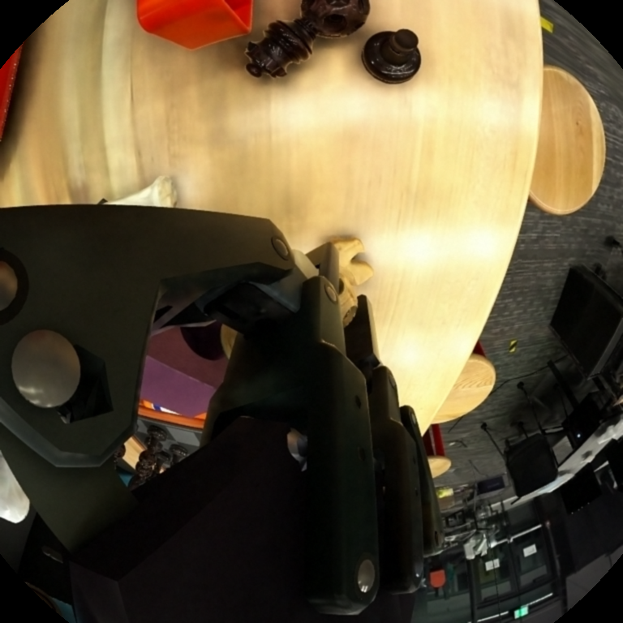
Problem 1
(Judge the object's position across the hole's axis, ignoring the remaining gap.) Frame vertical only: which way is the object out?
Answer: Toward the bottom

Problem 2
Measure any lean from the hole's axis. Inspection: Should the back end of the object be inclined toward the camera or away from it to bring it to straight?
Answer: The back end should be inclined 4° toward the camera.
